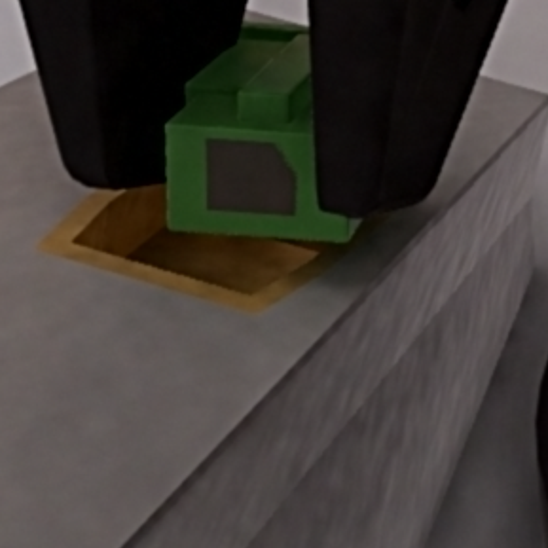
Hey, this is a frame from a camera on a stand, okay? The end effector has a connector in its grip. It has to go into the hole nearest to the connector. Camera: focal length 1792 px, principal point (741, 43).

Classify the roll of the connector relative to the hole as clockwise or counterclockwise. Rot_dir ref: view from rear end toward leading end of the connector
Counterclockwise
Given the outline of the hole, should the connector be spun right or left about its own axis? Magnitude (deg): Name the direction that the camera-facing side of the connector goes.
Left, 7°
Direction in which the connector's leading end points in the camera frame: [-0.06, 0.96, 0.26]
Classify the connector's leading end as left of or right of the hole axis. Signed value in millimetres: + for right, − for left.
4.4
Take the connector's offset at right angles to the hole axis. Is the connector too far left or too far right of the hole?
right
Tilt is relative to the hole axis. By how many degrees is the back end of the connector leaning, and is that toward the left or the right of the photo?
10°, toward the left.
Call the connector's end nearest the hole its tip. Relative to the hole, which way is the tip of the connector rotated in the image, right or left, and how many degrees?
Right, 10 degrees
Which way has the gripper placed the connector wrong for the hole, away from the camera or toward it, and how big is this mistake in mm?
Away from the camera, 0.7 mm.
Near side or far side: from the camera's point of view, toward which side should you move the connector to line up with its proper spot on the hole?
Near side
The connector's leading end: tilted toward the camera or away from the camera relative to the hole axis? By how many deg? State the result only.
Toward, 2°
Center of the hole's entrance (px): (230, 215)
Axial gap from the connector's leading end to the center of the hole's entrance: 2.3 mm
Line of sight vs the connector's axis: 70°
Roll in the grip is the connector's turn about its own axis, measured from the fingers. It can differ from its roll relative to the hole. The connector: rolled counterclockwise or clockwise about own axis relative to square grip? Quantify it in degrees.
Counterclockwise, 8°
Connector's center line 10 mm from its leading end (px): (299, 56)
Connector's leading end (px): (299, 191)
